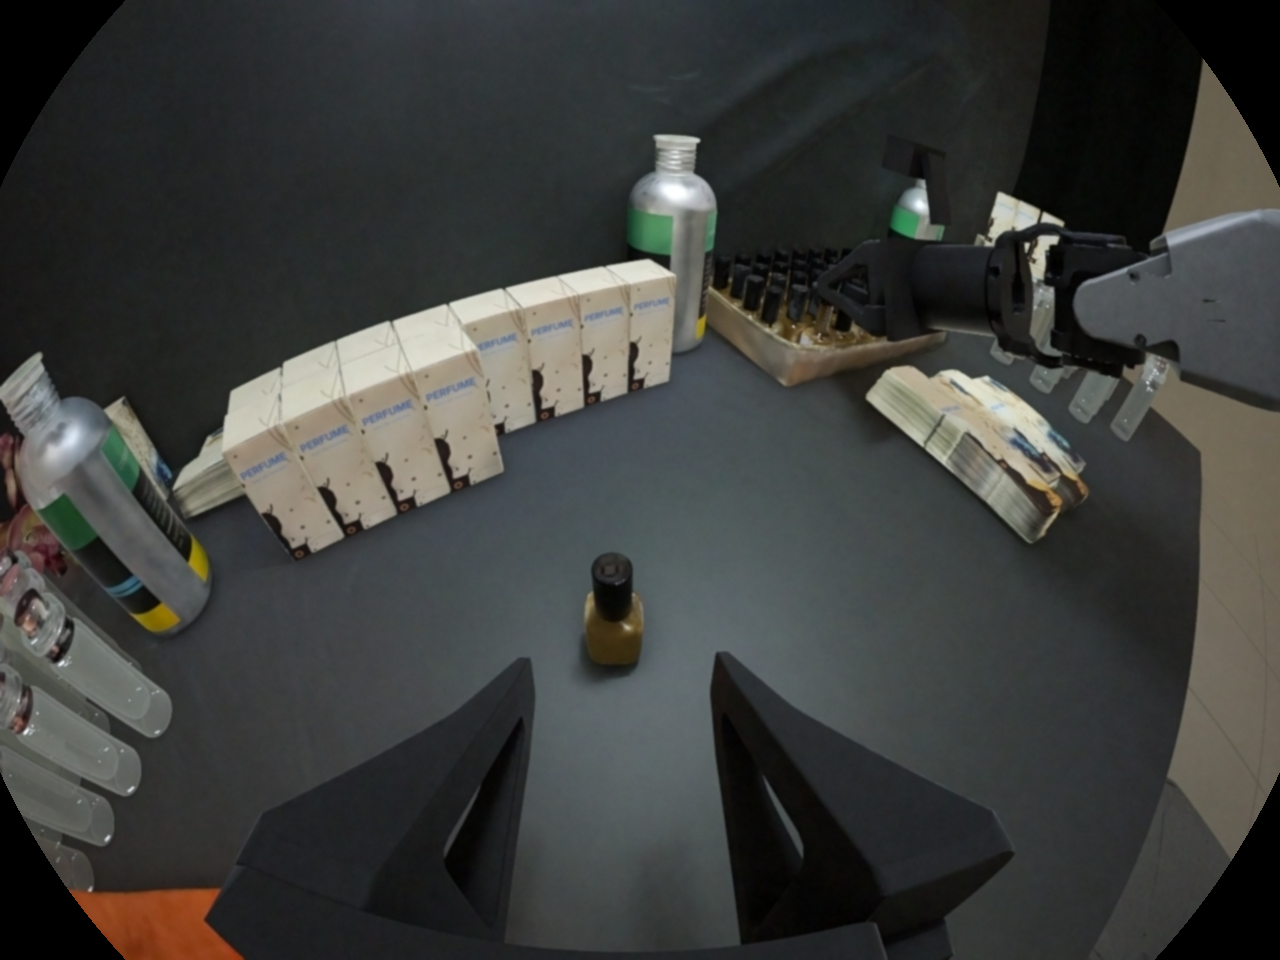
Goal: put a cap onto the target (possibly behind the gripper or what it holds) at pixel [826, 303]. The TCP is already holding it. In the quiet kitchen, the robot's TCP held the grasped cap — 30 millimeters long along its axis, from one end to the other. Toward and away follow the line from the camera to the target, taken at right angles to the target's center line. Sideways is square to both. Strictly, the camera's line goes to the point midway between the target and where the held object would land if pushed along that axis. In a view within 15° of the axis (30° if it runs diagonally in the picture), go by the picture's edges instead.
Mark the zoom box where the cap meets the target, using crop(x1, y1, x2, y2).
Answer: crop(790, 260, 890, 360)
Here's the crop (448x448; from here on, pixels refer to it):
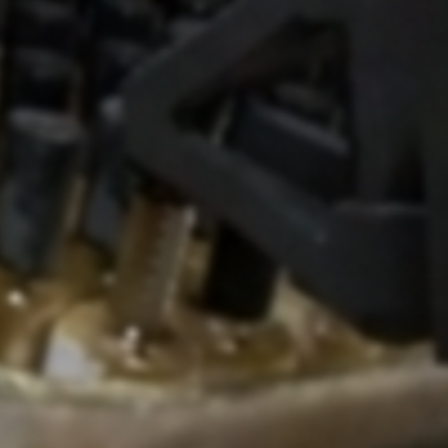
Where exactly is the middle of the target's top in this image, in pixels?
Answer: [164, 196]
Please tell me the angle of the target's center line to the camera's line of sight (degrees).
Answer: 69 degrees
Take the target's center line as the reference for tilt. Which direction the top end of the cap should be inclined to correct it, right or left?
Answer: It should be inclined to the left.
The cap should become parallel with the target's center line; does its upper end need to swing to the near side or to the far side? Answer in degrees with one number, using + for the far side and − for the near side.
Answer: 5
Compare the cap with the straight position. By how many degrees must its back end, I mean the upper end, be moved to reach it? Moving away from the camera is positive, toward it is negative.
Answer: +5°
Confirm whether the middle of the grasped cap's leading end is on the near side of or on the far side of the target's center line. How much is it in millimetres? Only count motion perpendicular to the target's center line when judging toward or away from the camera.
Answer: Can't tell exactly from this view: somewhere between 6.0 mm to the near side and 5.0 mm to the far side. I'd look again from closer, or from another side.
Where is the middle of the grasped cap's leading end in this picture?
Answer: [158, 173]
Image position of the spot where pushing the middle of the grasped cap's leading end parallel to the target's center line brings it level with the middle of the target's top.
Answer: [154, 190]
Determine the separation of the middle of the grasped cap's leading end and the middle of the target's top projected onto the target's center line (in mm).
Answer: 3.5 mm
